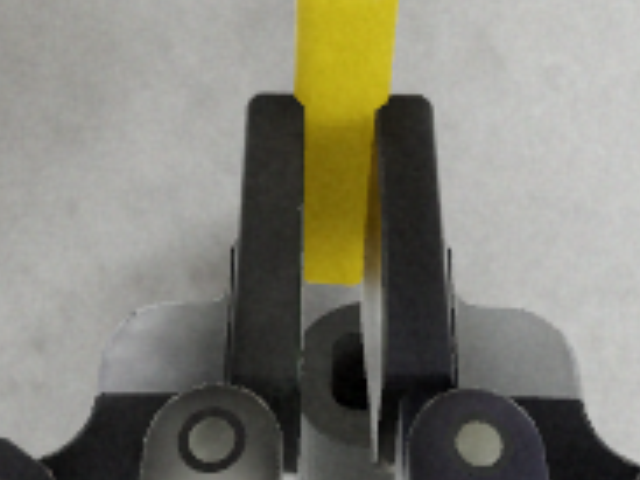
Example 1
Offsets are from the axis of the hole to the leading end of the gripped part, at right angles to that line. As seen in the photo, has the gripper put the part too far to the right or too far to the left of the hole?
It has put it too far to the left.
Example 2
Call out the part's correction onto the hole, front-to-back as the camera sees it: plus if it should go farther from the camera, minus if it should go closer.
+1 mm
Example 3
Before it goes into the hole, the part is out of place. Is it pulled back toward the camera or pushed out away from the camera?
Pulled back
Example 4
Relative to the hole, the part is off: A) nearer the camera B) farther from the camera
A
